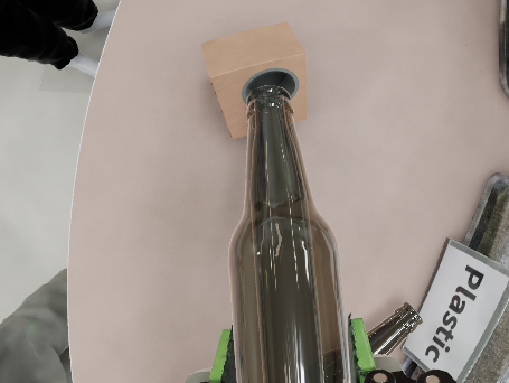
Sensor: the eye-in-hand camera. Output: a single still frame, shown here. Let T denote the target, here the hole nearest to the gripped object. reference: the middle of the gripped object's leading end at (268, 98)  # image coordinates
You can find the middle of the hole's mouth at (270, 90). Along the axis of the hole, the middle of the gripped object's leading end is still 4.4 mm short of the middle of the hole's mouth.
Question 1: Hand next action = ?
Swing the gripped object's tail end 11.0 degrees to the right, pivoting on its leading end. Shift the gripped object 3 mm to the right and 1 mm nearer to the camera. Then guide it straight in.
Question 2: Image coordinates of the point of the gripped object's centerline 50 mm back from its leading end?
(276, 172)
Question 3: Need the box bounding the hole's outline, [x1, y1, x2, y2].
[245, 71, 295, 107]
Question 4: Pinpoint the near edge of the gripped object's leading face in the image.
(262, 84)
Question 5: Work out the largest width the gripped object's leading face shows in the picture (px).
44 px
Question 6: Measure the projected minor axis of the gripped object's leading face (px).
27 px
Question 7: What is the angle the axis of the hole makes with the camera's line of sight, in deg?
46.0 degrees
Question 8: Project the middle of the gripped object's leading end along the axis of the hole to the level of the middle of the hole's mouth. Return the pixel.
(266, 93)
